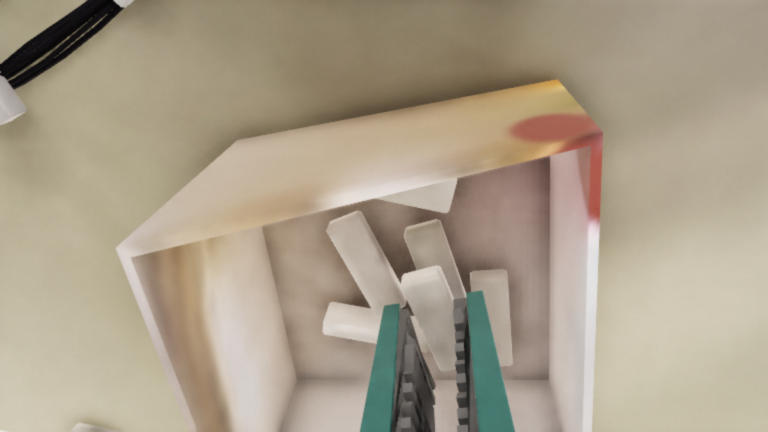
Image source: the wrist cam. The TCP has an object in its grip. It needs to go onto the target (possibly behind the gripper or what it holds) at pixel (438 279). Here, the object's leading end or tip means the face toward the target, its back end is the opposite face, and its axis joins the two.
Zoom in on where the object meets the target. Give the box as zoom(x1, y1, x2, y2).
zoom(310, 160, 520, 370)
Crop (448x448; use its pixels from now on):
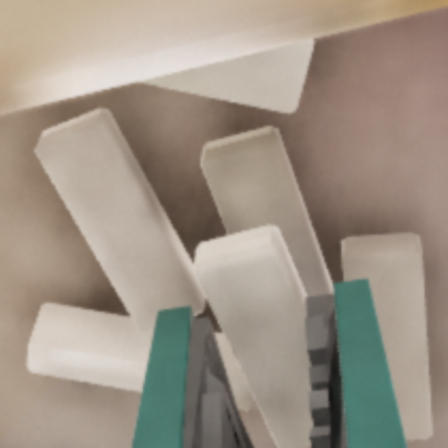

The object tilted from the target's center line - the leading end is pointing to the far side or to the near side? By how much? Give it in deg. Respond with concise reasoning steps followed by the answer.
Leading end at [278, 327]
10 mm back along its center line: [278, 385]
If it were straight, that would be at [277, 379]
The difference has a component of 5.8 px to the far side
At about 6.7 px/mm, that's 5.8 / 6.7 = 0.9 mm
Its back end leans asin(0.9 / 10) = 5° that way, so its leading end points to the near side
Answer: Near side, 5°

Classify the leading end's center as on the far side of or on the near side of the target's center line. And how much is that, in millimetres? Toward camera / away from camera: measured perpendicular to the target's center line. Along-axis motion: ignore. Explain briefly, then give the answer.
Leading end at [278, 327], target at [274, 253]
Gap along the axis ≈ 11.2 mm
Pushed straight on, it lands at [279, 277]
Its miss has a component of 23.1 px to the far side
Scale that way ≈ 6.25 px/mm
Offset = 23.1 / 6.25 = 3.7 mm
Answer: Far side, 3.7 mm

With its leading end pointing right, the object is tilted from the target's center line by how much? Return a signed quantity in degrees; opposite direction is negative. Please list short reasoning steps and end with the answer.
Leading end at [278, 327]
10 mm back along its center line: [278, 385]
If it were straight, that would be at [277, 379]
The difference has a component of 1.4 px right
At about 8.52 px/mm, that's 1.4 / 8.52 = 0.2 mm
Its back end leans asin(0.2 / 10) = 1° that way, so its leading end points left
Answer: -1
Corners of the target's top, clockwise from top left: [197, 161], [276, 140], [347, 340], [273, 356]
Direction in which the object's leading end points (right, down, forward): [0.09, -0.52, 0.85]
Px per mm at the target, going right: 7.5
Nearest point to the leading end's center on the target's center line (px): [272, 303]
